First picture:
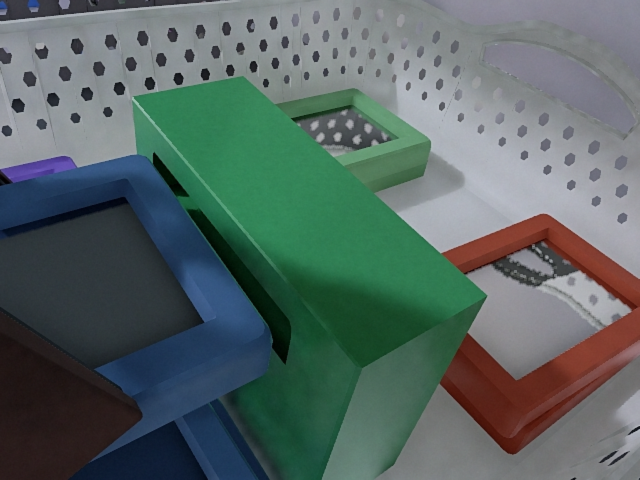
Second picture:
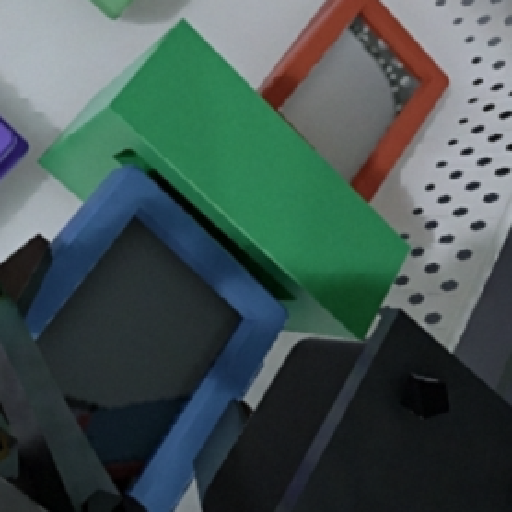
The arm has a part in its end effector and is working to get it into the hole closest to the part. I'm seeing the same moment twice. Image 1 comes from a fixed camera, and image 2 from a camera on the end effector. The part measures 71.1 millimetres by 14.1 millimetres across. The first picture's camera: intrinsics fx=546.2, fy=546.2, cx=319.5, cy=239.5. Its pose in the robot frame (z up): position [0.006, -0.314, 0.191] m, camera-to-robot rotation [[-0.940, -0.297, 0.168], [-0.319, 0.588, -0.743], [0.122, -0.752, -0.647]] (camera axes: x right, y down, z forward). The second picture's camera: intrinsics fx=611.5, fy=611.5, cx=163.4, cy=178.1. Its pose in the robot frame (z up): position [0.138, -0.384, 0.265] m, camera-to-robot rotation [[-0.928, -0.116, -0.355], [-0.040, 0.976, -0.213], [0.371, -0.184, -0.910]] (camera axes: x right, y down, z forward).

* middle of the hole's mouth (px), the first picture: [212, 246]
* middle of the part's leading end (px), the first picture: [203, 248]
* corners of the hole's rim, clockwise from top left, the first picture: [151, 148], [293, 325], [285, 365], [154, 190]
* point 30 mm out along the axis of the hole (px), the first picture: [96, 288]
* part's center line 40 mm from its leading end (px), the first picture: [35, 306]
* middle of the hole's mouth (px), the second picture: [206, 229]
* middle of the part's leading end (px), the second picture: [207, 240]
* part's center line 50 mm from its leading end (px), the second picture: [107, 378]
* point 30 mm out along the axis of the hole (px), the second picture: [151, 307]
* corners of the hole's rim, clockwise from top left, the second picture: [112, 156], [130, 146], [299, 301], [271, 299]
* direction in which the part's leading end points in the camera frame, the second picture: [0.58, -0.73, 0.37]
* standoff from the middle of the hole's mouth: 3.4 mm
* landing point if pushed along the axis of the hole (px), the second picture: [213, 231]
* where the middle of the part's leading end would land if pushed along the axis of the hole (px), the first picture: [215, 244]

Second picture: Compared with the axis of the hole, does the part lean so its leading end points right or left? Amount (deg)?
right, 1.3 deg

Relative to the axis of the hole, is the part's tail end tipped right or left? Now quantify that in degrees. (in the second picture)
left, 1.3 deg

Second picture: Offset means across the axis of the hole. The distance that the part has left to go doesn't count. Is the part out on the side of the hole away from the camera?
No

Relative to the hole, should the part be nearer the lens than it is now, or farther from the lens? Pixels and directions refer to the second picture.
Farther

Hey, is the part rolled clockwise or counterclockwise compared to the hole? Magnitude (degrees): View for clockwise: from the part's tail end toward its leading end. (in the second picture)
clockwise, 1.6 deg

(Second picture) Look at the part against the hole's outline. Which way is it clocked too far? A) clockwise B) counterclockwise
A

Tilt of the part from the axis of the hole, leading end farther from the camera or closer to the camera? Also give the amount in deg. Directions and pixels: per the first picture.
closer, 1.2 deg

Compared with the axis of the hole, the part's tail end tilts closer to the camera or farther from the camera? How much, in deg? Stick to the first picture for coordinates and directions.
farther, 1.2 deg

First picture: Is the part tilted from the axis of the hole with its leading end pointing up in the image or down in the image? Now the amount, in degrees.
down, 0.5 deg

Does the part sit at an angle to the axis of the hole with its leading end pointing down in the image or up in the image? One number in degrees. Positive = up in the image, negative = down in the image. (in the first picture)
-0.5
